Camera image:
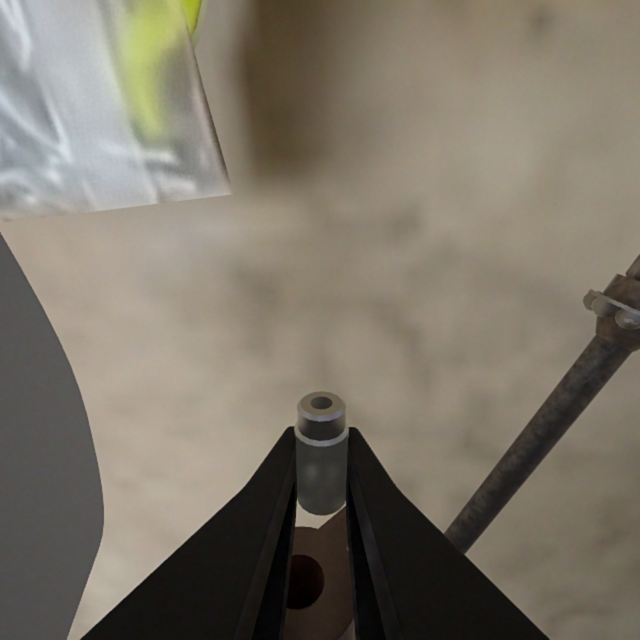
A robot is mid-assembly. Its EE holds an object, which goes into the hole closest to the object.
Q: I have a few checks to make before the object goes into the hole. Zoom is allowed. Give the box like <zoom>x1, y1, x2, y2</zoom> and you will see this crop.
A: <zoom>120, 280, 480, 640</zoom>
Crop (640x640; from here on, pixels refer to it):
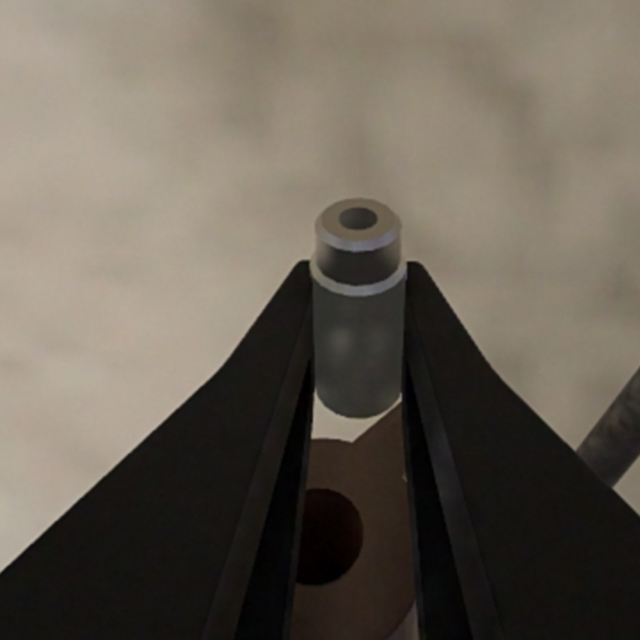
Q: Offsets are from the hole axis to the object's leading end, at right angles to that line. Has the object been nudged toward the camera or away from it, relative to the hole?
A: Away from it
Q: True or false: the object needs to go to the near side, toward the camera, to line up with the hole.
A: True
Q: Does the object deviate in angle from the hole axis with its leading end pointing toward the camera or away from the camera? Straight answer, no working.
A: away
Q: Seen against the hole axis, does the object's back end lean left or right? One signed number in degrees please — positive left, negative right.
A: 0
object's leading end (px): [358, 388]
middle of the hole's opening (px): [316, 533]
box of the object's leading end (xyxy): [317, 356, 399, 425]
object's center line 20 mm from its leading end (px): [358, 293]
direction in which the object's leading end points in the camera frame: [0.00, 0.93, 0.36]
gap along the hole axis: 28.8 mm
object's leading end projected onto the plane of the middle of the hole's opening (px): [360, 511]
